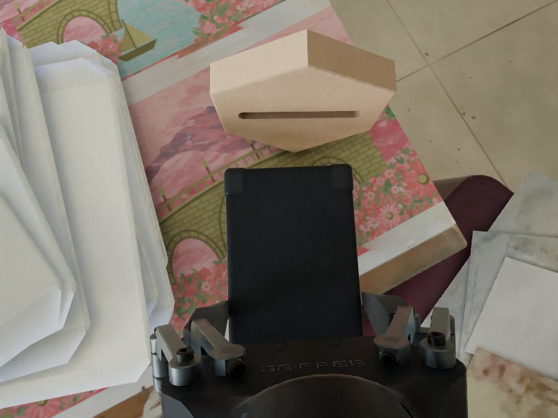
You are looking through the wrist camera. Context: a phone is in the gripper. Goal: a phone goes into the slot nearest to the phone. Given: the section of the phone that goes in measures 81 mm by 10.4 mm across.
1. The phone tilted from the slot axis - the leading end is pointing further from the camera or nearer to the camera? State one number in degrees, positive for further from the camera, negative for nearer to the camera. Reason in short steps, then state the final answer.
If it were straight, the phone would be seen about 75° from end-on
It's seen about 75° from end-on
Its rear end leans 75 - 75 = 0°
So: 0

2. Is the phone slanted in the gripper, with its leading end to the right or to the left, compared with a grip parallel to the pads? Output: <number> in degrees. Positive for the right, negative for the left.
1

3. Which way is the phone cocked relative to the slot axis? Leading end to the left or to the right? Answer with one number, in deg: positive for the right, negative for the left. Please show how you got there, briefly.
Leading end at (287, 165)
50 mm back along its center line: (291, 245)
If it were straight, that would be at (289, 245)
The difference has a component of 2.5 px to the right
At about 1.63 px/mm, that's 2.5 / 1.63 = 1.5 mm
Its rear end leans asin(1.5 / 50) = 2° that way, so its leading end points to the left
So: -2

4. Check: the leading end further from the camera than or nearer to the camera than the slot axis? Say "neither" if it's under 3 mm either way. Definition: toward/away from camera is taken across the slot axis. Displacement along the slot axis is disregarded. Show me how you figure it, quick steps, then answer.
Leading end at (287, 165), slot at (300, 115)
Gap along the axis ≈ 36.2 mm
Pushed straight in, it lands at (286, 111)
Its miss has a component of 3.9 px nearer to the camera
Scale that way ≈ 0.61 px/mm
Offset = 3.9 / 0.61 = 6.4 mm
So: Nearer

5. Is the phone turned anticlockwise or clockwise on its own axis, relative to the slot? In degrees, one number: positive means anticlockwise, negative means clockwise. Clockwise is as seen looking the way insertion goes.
0
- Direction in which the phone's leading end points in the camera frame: [-0.05, -0.99, 0.15]
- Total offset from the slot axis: 10.9 mm
